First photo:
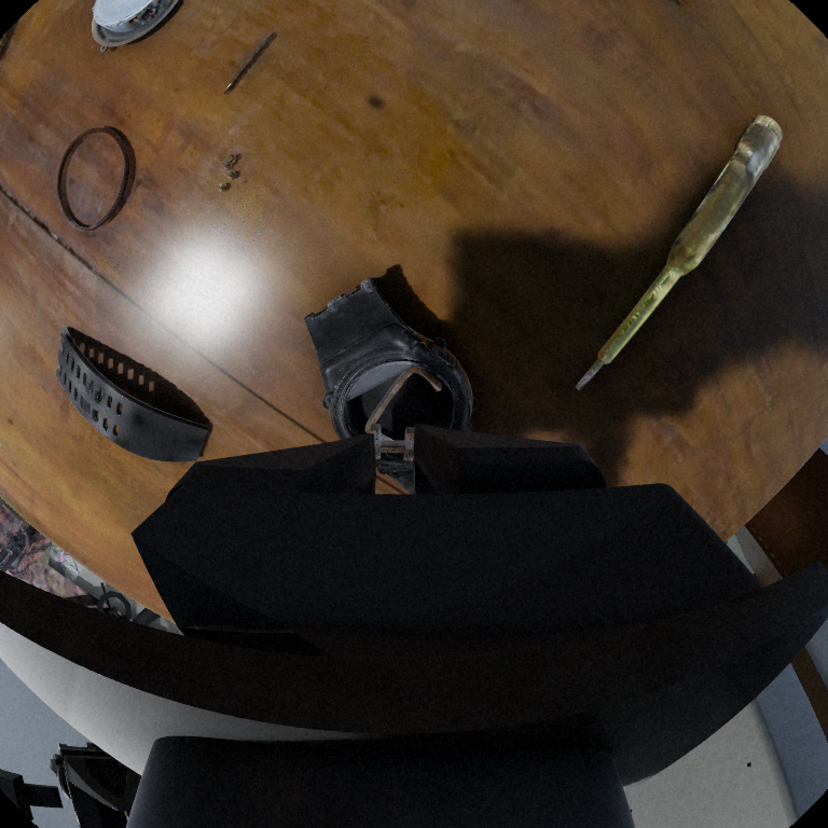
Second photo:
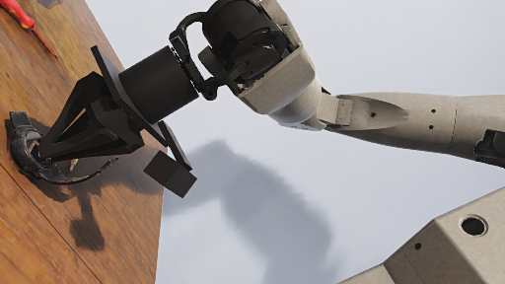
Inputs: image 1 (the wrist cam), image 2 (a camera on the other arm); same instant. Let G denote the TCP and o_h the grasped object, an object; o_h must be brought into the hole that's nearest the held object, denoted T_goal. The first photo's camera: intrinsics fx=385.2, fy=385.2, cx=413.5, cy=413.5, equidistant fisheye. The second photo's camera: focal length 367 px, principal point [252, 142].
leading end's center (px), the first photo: [392, 440]
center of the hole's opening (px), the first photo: [400, 416]
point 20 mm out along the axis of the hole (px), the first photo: [399, 452]
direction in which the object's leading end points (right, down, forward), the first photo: [-0.03, -0.60, 0.80]
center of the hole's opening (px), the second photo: [40, 149]
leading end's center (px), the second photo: [43, 152]
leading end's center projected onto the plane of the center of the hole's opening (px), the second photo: [39, 154]
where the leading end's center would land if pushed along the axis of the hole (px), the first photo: [393, 433]
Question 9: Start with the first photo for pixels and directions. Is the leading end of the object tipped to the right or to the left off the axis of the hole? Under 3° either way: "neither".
neither
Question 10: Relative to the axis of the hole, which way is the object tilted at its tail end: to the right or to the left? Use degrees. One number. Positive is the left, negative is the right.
-0.2
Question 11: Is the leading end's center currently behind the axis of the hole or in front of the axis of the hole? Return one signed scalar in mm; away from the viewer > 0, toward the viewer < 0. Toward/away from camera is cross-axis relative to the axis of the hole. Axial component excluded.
7
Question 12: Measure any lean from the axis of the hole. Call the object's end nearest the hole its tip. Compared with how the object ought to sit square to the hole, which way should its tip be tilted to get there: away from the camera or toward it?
Away from the camera
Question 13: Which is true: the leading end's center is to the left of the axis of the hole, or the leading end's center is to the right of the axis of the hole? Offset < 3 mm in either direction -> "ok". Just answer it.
ok
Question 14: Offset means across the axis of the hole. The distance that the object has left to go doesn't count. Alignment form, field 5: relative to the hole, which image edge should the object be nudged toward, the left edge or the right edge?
Right edge
